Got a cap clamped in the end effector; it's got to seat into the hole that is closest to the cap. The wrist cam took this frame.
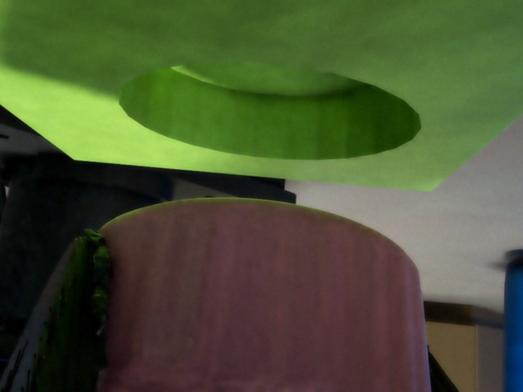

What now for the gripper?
Swing the cap's back end 16.7 deg further from the camera, pivoting on its leading end. Move the cap 5.3 mm further from the camera. Then push it straight in.
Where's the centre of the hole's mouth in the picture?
(266, 121)
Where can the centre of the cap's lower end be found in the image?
(249, 265)
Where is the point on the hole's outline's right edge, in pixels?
(416, 136)
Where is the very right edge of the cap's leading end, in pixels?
(409, 279)
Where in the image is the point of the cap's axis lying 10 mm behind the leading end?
(245, 326)
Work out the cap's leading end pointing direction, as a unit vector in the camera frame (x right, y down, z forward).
[0.09, -0.83, 0.55]
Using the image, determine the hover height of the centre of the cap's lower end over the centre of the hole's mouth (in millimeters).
26.8 mm
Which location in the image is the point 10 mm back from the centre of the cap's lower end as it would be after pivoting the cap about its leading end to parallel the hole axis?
(243, 328)
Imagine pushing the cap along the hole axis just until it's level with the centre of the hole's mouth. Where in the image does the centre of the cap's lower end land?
(264, 112)
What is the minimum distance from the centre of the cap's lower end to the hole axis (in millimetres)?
5.3 mm
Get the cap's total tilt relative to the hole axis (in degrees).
16.8 deg
